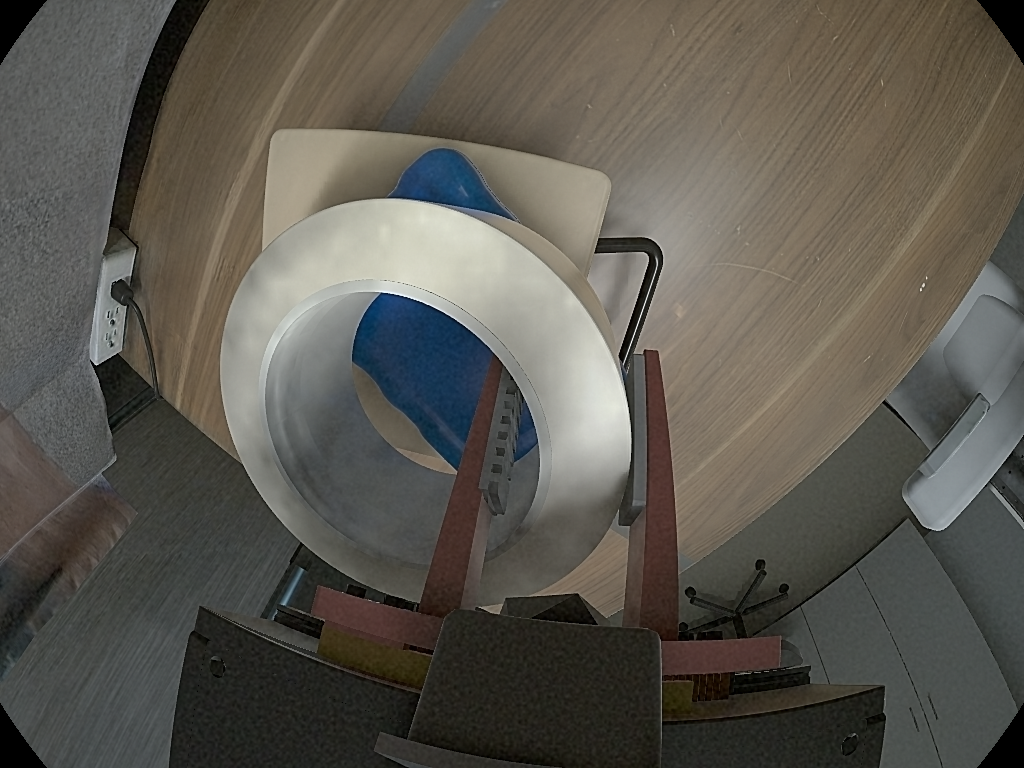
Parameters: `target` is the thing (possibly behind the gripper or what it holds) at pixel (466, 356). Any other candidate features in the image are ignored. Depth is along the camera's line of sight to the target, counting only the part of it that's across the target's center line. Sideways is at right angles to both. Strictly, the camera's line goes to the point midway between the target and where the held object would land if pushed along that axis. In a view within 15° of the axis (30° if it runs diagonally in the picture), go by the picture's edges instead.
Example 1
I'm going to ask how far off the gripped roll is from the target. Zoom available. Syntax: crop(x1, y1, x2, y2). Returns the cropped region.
crop(230, 110, 760, 640)
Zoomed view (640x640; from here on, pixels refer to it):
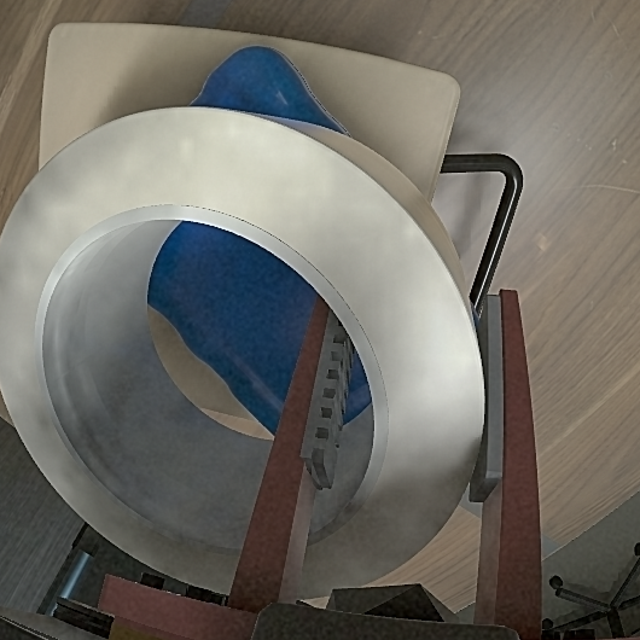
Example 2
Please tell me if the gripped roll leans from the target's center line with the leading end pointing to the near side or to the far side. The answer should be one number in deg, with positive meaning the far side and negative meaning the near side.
3
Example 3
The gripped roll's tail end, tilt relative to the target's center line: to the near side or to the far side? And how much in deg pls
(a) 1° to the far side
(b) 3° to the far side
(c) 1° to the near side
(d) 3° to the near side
d
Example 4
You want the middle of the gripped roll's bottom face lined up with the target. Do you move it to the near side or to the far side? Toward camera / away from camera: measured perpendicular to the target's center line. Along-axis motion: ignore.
near side
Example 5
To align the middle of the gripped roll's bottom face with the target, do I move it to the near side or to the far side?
near side
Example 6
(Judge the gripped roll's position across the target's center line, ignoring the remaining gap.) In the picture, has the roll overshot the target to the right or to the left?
It has overshot to the left.
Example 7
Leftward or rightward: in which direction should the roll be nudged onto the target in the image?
Rightward
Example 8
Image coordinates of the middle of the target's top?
(285, 298)
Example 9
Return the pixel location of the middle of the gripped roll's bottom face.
(263, 330)
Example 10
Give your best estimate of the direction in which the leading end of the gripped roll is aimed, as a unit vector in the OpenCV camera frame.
[0.18, -0.35, 0.92]
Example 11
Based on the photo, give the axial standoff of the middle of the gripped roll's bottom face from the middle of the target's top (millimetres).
14.3
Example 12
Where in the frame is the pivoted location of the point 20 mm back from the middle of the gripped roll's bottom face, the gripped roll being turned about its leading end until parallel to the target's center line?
(246, 367)
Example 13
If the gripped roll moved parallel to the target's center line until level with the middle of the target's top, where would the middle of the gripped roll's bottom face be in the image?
(273, 309)
